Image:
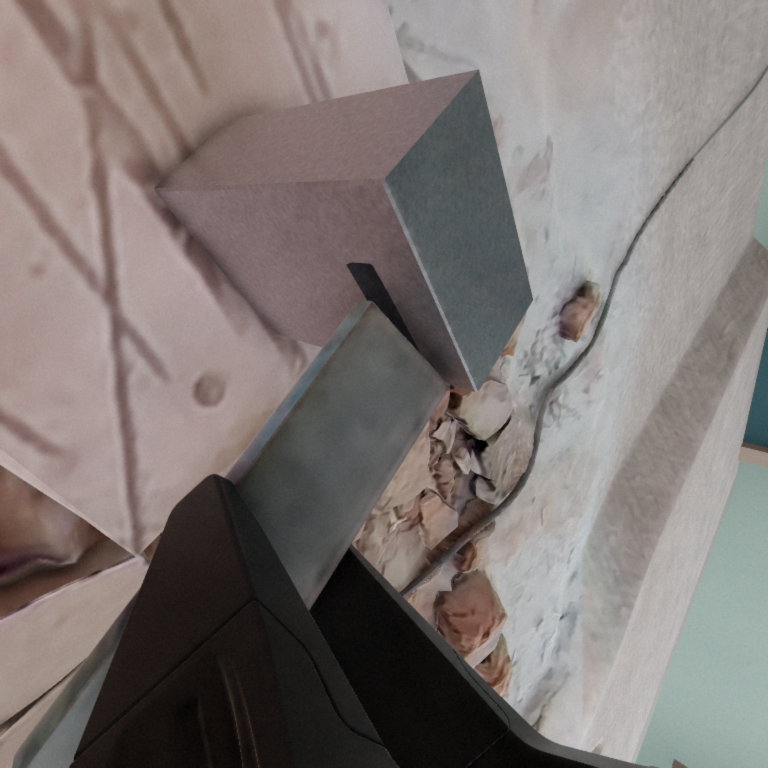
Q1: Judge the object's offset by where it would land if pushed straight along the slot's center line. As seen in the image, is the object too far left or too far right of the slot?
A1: Too far right
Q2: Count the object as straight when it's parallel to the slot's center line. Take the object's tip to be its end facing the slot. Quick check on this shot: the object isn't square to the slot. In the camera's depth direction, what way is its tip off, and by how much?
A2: Toward the camera, 9°
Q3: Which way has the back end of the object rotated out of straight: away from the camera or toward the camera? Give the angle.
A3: Away from the camera, 9°
